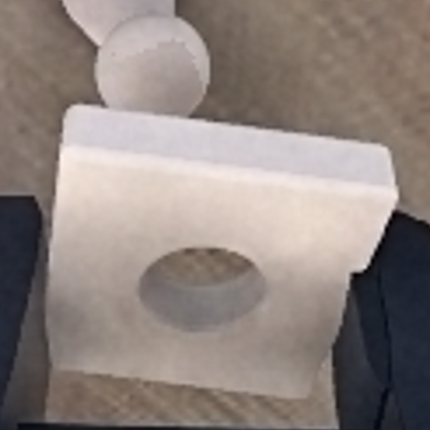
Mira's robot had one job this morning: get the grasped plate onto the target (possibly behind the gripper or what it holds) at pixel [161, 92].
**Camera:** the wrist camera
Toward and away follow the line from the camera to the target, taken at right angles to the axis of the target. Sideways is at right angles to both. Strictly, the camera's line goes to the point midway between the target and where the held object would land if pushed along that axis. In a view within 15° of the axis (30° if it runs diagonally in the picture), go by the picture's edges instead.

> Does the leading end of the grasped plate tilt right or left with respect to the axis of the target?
Right
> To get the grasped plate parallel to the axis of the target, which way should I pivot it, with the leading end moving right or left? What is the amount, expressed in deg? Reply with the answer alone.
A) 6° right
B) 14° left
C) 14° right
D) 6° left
B
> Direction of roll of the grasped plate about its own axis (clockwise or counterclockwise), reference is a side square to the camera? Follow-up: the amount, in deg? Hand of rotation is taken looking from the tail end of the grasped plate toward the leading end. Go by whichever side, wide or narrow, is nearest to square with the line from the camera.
Clockwise, 10°
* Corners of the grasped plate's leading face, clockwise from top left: (67, 97), (394, 138), (304, 351), (43, 320)
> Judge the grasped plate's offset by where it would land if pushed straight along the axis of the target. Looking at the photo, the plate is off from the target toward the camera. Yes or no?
No
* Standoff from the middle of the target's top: 32.2 mm
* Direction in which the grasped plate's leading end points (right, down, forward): [0.07, -0.74, 0.66]
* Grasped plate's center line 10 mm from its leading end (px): (199, 290)
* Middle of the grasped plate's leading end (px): (199, 239)
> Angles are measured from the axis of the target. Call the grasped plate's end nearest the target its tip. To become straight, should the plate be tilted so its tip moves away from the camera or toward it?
It should be tilted so its tip moves away from the camera.
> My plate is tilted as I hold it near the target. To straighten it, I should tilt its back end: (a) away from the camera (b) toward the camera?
b
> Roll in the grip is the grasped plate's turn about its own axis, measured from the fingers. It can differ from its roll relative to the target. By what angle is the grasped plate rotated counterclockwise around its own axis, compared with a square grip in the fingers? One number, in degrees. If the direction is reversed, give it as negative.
-9
